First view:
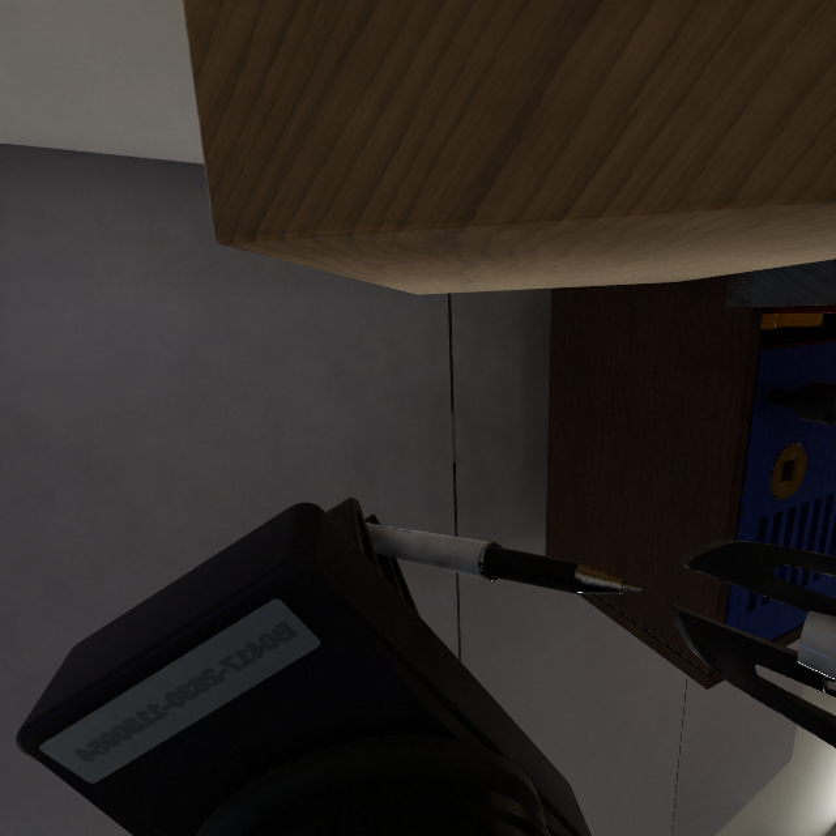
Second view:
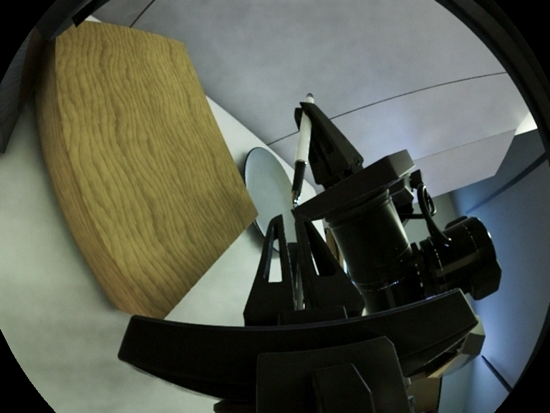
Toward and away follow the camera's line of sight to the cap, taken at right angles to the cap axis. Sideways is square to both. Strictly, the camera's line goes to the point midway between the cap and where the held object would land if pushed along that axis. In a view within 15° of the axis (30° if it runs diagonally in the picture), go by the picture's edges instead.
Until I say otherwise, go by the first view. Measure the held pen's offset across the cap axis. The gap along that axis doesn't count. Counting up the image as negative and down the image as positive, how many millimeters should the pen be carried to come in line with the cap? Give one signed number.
-3 mm
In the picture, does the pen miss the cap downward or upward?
It misses downward in the picture.
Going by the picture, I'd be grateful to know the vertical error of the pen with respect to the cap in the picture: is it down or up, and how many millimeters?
Down, 3 mm
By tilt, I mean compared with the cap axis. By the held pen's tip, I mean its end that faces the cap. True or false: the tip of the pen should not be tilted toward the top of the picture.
True
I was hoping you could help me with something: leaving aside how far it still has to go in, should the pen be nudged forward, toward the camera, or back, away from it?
back
